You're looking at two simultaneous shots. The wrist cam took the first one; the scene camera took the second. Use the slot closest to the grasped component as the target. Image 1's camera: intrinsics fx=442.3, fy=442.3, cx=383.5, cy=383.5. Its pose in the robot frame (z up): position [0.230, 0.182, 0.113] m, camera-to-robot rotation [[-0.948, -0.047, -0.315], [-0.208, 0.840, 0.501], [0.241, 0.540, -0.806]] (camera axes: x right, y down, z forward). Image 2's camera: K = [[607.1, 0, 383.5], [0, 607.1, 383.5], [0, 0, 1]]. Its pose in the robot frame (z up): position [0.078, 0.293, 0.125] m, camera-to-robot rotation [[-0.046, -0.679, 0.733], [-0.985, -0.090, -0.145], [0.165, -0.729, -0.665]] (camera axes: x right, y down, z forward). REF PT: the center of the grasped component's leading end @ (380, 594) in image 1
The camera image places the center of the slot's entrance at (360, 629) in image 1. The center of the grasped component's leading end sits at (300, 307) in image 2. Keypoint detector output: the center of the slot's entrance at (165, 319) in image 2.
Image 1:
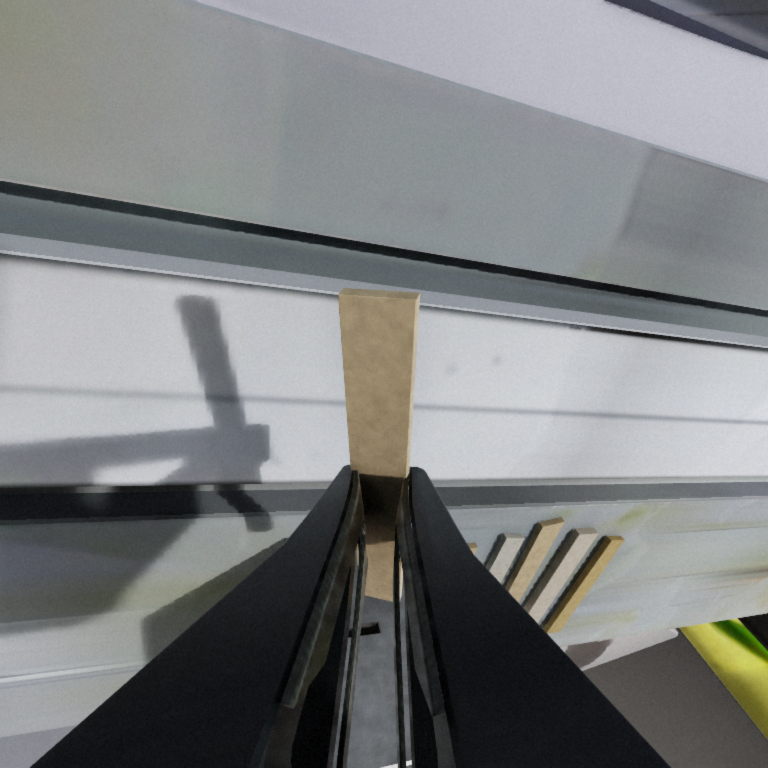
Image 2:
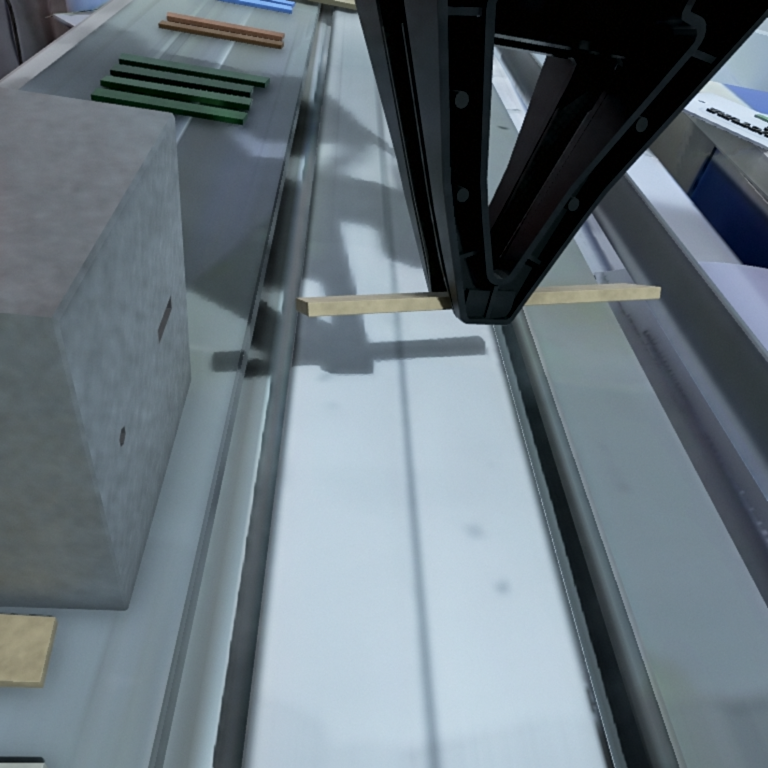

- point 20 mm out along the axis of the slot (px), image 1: (372, 592)
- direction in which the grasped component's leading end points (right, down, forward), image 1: [0.01, 0.81, 0.58]
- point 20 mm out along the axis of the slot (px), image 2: (257, 328)
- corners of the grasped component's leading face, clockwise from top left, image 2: (295, 297), (304, 303), (305, 317), (295, 310)
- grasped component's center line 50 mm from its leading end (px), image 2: (502, 297)
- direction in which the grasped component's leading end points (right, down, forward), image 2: [-0.95, 0.09, -0.29]
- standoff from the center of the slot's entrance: 29.0 mm
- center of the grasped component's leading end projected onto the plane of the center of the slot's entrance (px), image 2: (163, 292)
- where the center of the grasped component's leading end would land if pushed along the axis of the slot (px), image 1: (361, 650)
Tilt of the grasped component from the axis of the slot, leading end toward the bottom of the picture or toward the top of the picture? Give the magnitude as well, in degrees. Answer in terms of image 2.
down, 9°
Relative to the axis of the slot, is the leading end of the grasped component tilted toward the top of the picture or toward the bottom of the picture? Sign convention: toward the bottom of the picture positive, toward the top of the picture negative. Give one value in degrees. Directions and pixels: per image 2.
9
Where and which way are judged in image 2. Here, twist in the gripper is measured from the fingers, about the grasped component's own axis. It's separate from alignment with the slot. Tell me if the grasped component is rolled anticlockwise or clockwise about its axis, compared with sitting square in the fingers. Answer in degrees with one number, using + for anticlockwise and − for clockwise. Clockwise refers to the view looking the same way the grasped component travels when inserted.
-14
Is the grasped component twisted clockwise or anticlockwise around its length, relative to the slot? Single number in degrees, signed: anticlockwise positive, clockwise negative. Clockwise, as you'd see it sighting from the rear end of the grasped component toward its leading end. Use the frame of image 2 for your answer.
-30
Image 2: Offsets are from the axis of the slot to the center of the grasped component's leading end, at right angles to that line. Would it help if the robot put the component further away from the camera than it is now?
Yes
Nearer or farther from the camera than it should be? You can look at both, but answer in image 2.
nearer
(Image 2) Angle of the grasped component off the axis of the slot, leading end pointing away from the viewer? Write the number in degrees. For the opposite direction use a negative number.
-10
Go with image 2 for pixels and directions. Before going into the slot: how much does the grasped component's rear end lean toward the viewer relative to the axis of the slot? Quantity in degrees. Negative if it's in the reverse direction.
-10
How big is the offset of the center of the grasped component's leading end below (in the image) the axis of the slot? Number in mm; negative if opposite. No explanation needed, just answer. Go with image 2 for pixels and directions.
-5.7
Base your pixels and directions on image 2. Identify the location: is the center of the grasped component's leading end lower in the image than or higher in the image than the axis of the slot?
higher
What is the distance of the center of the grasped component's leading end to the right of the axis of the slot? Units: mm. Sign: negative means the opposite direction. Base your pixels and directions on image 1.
2.4
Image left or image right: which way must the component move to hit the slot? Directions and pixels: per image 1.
Image left
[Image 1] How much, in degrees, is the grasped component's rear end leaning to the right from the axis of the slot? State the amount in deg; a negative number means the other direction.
-11
